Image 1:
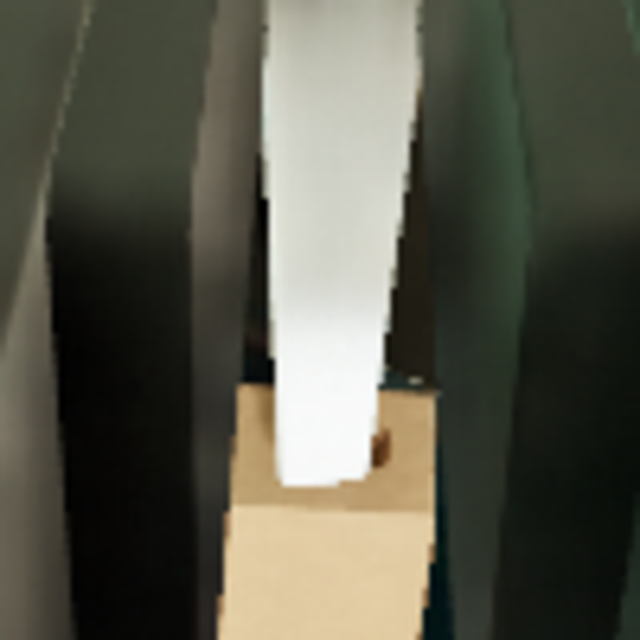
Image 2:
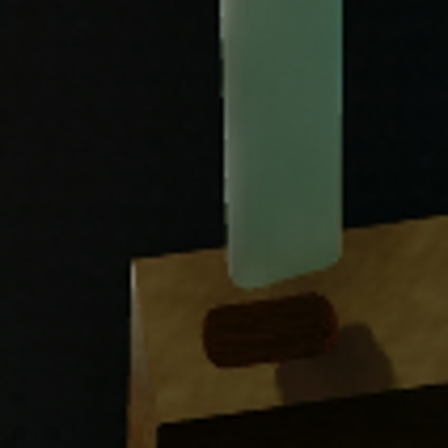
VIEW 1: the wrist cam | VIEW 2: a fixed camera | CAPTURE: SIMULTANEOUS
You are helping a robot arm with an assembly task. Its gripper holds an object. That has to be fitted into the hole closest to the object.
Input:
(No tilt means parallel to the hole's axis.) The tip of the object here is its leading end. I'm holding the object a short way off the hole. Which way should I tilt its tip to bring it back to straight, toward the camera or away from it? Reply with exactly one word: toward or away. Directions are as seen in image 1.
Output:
toward
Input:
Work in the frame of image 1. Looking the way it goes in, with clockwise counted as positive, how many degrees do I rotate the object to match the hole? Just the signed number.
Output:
+9
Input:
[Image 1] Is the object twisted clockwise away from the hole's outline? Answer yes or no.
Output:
No
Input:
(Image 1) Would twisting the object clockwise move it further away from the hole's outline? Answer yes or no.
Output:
No
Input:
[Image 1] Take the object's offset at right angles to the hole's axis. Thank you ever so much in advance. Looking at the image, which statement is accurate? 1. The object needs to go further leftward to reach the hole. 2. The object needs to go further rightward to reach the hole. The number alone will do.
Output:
2
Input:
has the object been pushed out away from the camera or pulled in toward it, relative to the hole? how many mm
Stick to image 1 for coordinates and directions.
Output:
pulled in toward the camera, 4.1 mm
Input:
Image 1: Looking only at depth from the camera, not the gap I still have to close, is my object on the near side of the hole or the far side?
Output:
It's on the near side.
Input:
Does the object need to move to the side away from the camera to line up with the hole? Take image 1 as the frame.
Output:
Yes
